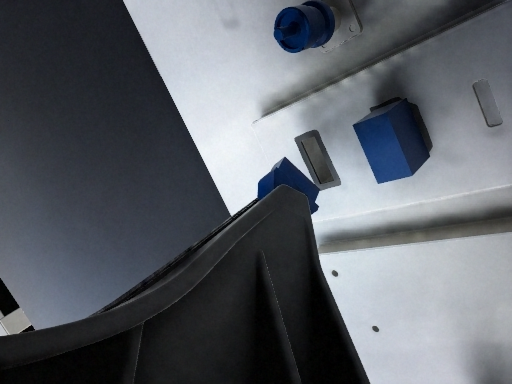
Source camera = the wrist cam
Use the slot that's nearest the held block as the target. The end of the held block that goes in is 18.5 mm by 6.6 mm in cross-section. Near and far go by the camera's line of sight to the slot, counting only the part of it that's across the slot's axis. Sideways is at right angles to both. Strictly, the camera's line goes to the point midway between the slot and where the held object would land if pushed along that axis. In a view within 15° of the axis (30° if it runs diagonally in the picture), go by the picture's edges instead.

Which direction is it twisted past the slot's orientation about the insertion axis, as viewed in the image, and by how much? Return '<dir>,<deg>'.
counterclockwise,14

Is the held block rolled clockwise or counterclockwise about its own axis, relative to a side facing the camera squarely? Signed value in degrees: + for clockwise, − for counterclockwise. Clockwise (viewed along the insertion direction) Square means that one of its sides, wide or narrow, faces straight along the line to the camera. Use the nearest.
+22

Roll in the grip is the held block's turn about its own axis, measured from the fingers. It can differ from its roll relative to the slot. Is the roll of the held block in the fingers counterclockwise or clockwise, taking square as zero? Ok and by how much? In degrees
counterclockwise, 6°
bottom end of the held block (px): (296, 177)
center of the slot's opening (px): (317, 160)
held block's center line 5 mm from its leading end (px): (293, 185)
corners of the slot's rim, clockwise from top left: (300, 141), (314, 135), (334, 180), (319, 184)
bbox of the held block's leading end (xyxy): [273, 156, 320, 197]
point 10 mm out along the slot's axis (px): (303, 170)
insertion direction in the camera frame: [0.61, -0.42, 0.67]
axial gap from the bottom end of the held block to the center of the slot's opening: 14.8 mm
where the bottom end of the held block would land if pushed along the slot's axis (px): (317, 162)
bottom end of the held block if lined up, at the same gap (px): (297, 175)
